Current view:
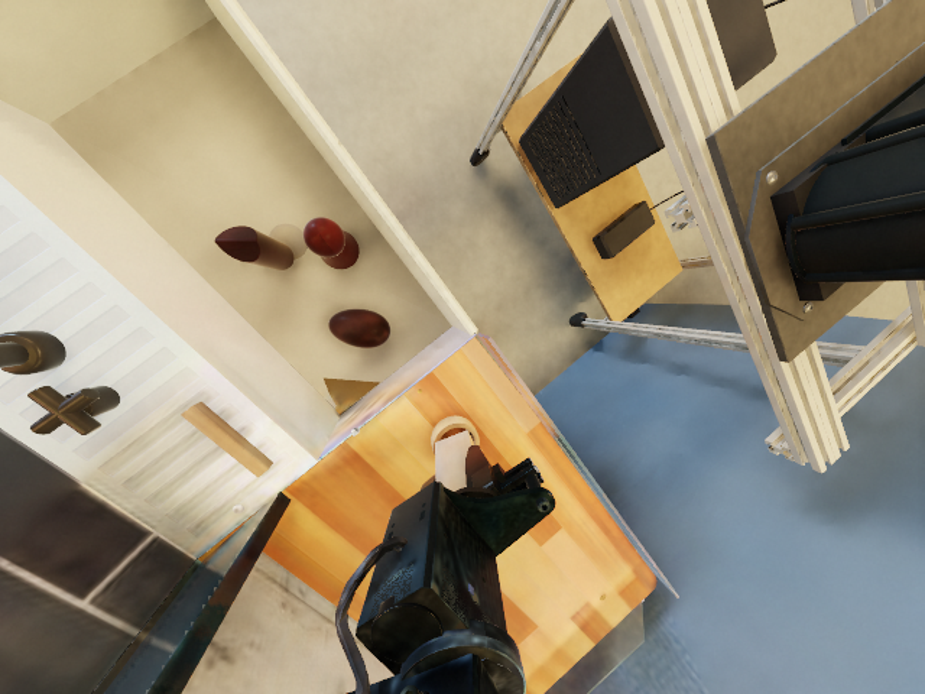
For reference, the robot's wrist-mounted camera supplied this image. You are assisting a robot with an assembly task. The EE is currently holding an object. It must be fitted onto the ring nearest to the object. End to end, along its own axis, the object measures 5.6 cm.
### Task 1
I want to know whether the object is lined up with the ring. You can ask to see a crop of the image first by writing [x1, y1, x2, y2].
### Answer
[360, 350, 510, 500]
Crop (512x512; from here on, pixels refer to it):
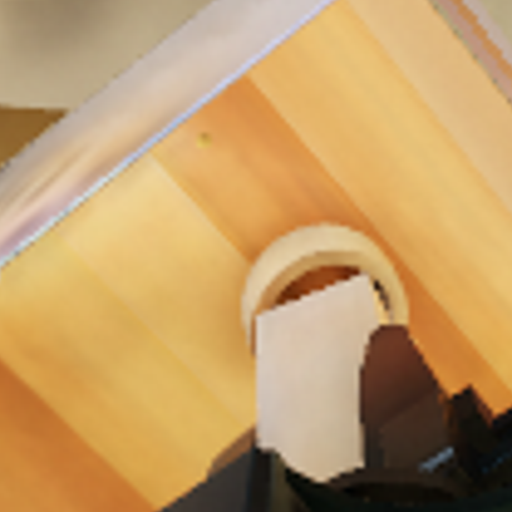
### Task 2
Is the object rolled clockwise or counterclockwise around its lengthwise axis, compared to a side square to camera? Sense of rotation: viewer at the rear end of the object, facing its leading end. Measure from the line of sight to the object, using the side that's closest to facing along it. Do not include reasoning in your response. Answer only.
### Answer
counterclockwise
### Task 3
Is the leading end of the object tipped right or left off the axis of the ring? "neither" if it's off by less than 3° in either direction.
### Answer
right
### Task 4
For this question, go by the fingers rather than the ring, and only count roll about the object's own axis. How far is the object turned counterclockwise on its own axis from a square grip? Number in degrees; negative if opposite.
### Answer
-15
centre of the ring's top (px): (330, 325)
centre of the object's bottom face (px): (333, 342)
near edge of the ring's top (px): (303, 255)
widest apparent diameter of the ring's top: 165 px
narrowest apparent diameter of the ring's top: 145 px
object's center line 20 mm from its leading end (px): (342, 401)
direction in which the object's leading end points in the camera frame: [-0.11, -0.29, 0.95]
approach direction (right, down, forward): [-0.22, -0.17, 0.96]
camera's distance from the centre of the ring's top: 24.4 cm
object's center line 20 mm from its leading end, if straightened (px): (352, 390)
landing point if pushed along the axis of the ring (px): (327, 325)
